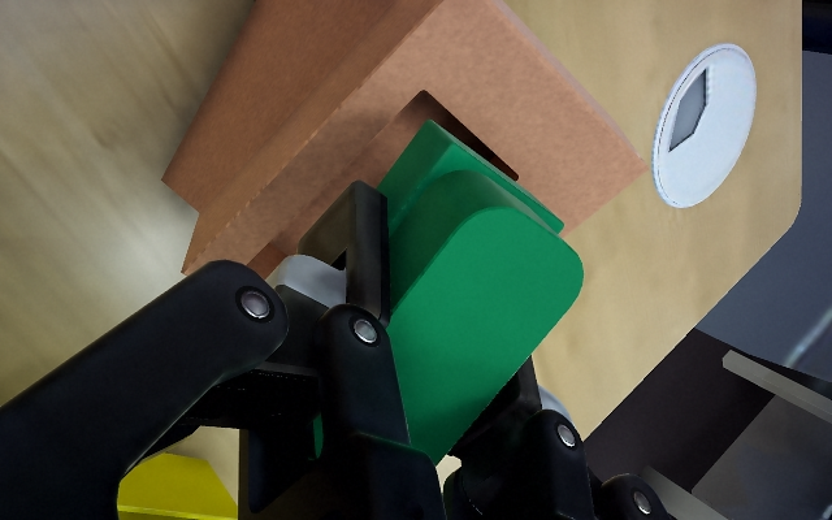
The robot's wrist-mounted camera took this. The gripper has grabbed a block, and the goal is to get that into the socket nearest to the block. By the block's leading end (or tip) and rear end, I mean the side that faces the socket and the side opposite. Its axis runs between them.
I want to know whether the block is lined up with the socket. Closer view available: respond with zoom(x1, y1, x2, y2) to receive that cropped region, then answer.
zoom(190, 20, 680, 510)
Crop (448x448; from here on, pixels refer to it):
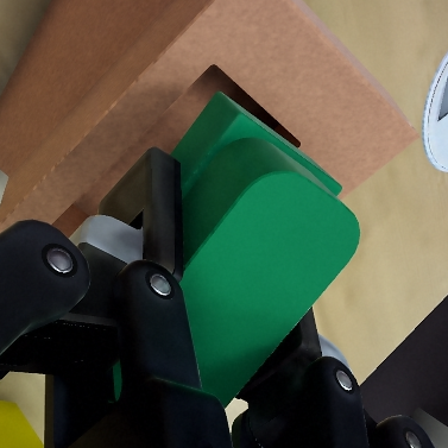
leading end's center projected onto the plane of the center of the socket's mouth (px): [185, 186]
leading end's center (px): [189, 228]

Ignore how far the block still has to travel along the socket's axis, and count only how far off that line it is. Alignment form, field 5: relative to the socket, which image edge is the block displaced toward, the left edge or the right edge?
Right edge

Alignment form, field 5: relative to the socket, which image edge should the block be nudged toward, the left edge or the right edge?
Left edge
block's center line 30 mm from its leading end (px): [218, 290]
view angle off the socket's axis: 32.7 degrees
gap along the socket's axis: 0.0194 m
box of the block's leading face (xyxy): [65, 89, 313, 346]

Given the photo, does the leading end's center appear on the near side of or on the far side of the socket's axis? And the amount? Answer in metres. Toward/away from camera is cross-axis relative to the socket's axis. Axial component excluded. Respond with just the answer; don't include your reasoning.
far side, 0.0002 m
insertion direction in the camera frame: [-0.08, -0.58, 0.81]
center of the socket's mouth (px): [172, 186]

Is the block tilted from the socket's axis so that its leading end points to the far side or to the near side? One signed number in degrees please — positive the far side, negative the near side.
10.1

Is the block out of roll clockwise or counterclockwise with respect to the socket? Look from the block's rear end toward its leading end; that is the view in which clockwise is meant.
counterclockwise

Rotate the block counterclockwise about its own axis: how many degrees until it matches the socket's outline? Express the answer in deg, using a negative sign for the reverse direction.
-5.1
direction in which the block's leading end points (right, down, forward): [-0.22, -0.41, 0.88]

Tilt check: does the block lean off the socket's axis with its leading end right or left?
left

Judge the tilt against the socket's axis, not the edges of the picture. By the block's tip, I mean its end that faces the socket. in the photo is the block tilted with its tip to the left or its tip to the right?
left
